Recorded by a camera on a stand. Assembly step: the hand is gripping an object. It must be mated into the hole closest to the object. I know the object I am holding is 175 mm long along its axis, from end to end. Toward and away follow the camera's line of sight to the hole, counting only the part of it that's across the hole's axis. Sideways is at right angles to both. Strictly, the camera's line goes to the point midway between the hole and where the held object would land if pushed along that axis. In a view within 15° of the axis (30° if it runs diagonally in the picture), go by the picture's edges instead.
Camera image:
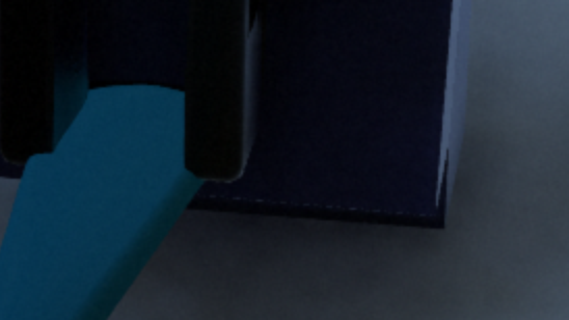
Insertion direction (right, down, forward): [0.03, -0.25, 0.97]
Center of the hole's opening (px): [146, 113]
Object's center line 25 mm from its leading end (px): [116, 165]
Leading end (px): [151, 99]
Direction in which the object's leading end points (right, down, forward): [0.05, -0.33, 0.94]
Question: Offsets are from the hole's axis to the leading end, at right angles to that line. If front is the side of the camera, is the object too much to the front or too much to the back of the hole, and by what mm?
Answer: Too much to the front, 2.8 mm.
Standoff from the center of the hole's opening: 2.5 mm
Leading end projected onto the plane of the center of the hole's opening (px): [154, 95]
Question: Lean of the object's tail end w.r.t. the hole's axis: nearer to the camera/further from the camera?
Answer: Further
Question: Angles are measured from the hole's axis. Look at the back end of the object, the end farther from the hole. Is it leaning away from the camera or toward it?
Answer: Away
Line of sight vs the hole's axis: 17 degrees
